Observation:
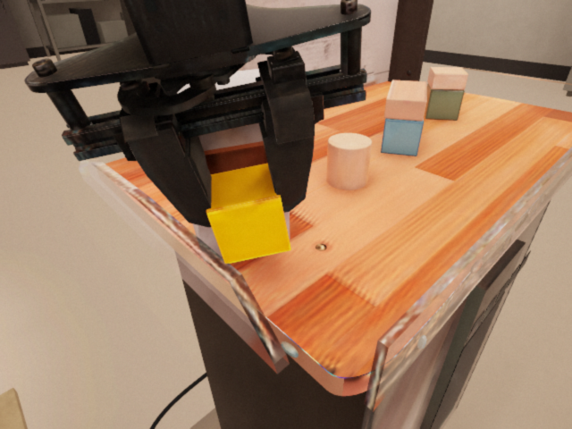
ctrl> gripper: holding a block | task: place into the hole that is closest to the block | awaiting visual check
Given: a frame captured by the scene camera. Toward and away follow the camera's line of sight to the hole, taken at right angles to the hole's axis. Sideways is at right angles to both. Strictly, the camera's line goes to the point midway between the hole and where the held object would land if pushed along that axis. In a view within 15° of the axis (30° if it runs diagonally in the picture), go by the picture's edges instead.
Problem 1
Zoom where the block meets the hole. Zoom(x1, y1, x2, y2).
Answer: zoom(170, 130, 310, 270)
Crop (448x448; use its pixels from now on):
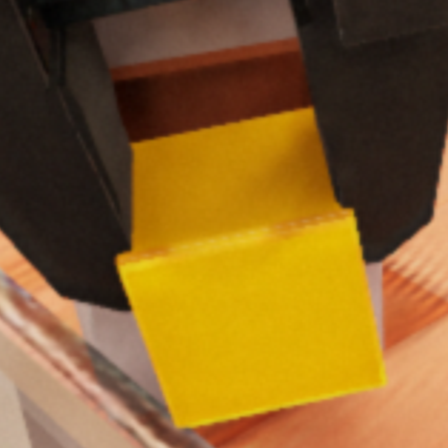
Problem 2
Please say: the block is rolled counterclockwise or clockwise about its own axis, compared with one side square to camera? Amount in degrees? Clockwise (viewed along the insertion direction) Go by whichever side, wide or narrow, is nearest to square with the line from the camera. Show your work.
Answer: Across its leading end, its midline runs from [148, 227] to [344, 185]
Square to the camera, that would run from [146, 218] to [345, 195]
So it's rolled about 6° counterclockwise
Final answer: Counterclockwise, 6 degrees
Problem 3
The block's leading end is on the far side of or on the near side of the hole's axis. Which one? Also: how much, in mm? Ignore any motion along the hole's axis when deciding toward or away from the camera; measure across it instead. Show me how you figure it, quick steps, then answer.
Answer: Leading end at [246, 206], hole at [234, 168]
Gap along the axis ≈ 4.8 mm
Pushed straight in, it lands at [237, 191]
Its miss has a component of 22.1 px to the far side
Scale that way ≈ 5.81 px/mm
Offset = 22.1 / 5.81 = 3.8 mm
Final answer: Far side, 3.8 mm
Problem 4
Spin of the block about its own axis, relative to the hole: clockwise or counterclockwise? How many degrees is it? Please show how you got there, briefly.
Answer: Across its leading end, its midline runs from [148, 227] to [344, 185]
Matched to the hole, that would run from [145, 215] to [345, 197]
So it's rolled about 8° counterclockwise
Final answer: Counterclockwise, 8 degrees
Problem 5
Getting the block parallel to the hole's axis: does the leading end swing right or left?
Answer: Left
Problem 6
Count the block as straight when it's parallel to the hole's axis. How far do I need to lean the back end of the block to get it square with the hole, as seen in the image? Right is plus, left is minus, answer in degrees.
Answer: 13°
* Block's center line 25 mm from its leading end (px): [260, 314]
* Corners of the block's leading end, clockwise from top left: [119, 141], [327, 97], [360, 264], [174, 304]
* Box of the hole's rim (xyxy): [106, 43, 342, 286]
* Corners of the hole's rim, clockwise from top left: [106, 82], [333, 43], [342, 240], [139, 286]
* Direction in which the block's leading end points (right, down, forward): [-0.15, -0.60, 0.78]
